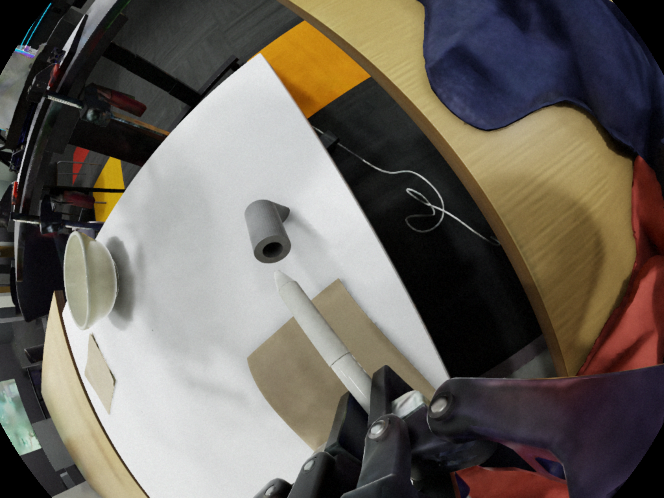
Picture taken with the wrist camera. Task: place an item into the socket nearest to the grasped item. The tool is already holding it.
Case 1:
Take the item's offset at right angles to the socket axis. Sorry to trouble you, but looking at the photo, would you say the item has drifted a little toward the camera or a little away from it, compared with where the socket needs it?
toward

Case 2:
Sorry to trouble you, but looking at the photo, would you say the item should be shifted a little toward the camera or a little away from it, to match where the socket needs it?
away

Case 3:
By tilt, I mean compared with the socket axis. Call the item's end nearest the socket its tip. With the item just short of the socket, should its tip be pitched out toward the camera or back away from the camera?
Back away from the camera

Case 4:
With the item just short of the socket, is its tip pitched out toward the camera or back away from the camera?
Out toward the camera

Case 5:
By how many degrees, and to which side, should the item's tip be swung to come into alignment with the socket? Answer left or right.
13 degrees, right

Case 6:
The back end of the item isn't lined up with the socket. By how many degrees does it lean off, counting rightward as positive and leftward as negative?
+13°

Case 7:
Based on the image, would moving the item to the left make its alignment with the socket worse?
Yes

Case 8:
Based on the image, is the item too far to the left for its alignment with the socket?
Yes
